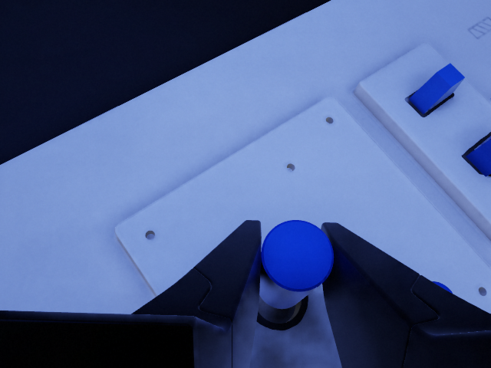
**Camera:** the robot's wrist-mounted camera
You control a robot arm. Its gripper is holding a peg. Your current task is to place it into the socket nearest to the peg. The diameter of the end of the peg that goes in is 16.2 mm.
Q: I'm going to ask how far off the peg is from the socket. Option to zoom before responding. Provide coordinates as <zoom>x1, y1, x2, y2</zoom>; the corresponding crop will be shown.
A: <zoom>190, 168, 390, 368</zoom>
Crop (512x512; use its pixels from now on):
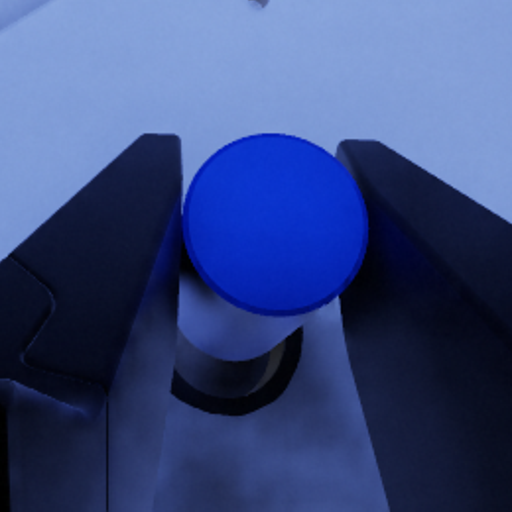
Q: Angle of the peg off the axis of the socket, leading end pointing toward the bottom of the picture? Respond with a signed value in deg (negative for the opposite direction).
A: -3
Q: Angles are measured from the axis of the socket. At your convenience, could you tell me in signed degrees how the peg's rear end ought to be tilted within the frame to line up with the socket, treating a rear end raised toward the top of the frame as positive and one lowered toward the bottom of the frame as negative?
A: +3°
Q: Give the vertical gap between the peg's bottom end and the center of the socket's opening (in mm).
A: 10.2 mm
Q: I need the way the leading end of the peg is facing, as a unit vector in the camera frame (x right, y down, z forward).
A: [0.01, 0.36, 0.93]
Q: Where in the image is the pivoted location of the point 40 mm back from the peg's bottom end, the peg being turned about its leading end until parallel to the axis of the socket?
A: (326, 222)
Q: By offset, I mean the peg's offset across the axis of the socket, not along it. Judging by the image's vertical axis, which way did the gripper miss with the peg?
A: Up
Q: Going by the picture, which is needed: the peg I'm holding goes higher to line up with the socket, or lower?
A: lower
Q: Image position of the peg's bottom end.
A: (232, 297)
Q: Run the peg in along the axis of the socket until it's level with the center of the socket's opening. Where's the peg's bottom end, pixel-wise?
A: (216, 310)
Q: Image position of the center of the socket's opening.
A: (225, 333)
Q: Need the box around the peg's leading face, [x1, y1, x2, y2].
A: [170, 235, 295, 361]
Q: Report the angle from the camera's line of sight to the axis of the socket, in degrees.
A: 15 deg
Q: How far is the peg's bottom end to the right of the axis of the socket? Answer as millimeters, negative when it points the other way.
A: -1.2
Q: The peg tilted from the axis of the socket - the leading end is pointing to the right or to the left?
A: Right
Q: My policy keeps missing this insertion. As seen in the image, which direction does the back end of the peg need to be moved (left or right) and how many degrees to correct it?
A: Right, 9 degrees
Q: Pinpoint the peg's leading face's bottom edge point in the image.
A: (234, 361)
